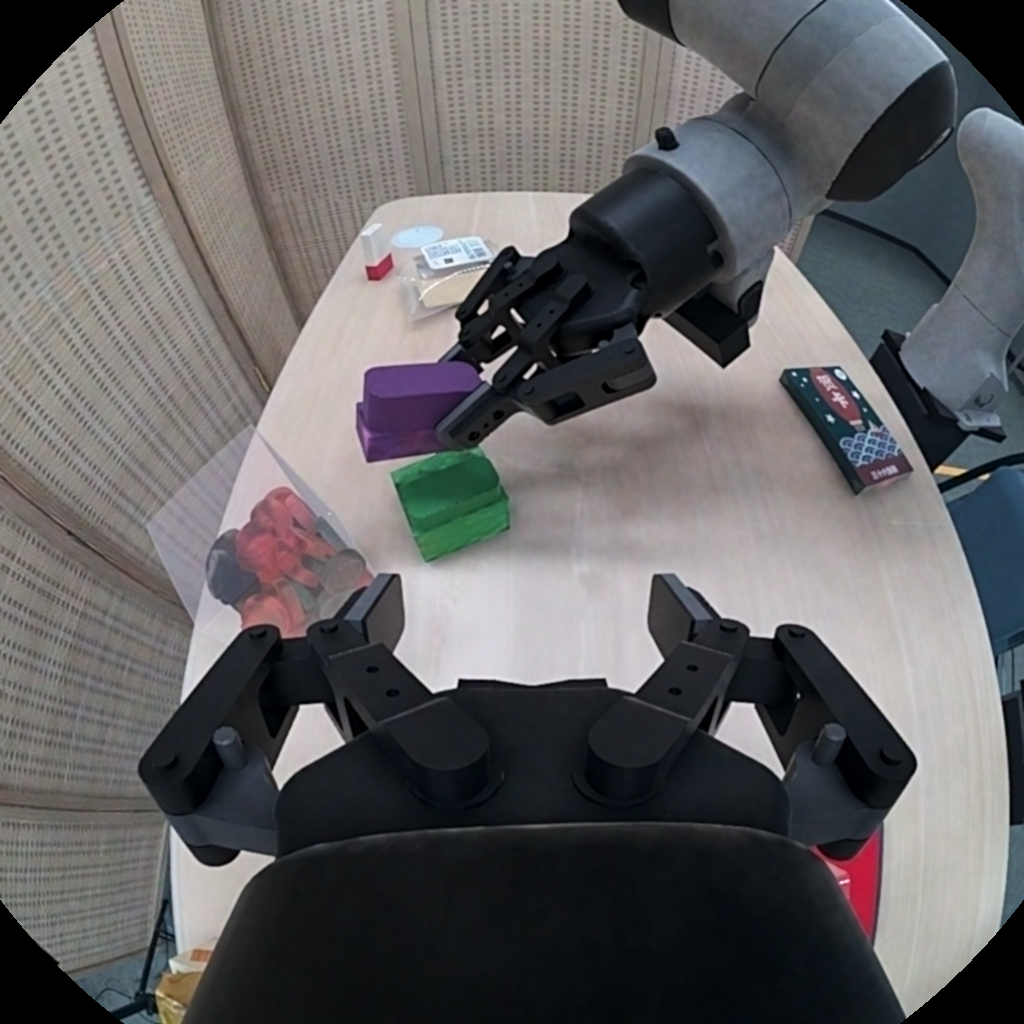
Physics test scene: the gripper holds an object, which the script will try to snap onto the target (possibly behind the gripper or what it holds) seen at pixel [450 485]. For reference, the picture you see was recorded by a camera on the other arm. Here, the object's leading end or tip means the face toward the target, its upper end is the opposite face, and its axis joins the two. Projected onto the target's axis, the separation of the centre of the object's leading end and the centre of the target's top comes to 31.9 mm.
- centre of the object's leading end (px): (416,437)
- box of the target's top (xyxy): [401, 456, 499, 517]
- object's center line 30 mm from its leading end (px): (422,392)
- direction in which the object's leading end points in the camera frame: [-0.25, 0.65, 0.72]
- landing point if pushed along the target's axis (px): (425,470)
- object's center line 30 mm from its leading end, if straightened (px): (405,399)
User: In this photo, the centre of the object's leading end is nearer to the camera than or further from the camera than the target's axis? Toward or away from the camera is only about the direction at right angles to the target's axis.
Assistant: further
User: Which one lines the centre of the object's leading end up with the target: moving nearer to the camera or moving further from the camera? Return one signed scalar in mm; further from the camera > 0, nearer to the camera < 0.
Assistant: -15.1
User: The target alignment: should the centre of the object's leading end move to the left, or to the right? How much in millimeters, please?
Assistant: right, 12.0 mm
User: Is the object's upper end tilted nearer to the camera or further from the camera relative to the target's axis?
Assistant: further
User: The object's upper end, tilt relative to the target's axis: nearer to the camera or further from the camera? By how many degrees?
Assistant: further, 7 deg
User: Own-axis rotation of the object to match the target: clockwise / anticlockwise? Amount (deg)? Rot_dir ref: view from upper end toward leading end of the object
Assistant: 0 deg
